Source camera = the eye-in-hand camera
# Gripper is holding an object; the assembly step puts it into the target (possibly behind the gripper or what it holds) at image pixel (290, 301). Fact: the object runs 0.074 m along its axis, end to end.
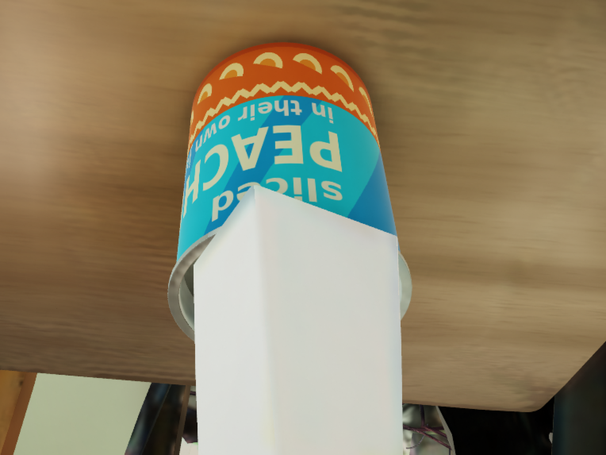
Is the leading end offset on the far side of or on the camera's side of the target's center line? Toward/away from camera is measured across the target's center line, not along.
camera's side
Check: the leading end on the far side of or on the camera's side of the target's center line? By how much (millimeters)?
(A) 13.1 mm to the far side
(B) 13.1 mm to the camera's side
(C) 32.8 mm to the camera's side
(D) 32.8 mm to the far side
C
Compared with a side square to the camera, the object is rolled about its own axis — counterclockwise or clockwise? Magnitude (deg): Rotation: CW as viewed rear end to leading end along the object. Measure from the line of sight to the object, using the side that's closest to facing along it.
clockwise, 32°
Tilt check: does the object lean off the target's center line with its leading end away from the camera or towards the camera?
towards
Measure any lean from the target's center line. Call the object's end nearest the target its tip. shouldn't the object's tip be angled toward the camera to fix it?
no
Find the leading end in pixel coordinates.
(291, 249)
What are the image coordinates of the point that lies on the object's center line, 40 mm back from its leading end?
(298, 414)
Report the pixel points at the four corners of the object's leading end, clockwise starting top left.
(253, 180), (399, 234), (321, 303), (187, 263)
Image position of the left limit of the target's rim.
(179, 306)
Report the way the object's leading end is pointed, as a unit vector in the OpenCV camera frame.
[-0.04, -0.78, 0.62]
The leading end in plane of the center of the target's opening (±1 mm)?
no
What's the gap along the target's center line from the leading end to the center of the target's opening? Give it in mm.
10.1 mm
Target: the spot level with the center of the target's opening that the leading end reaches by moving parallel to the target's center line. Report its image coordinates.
(290, 218)
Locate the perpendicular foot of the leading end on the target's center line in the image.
(292, 331)
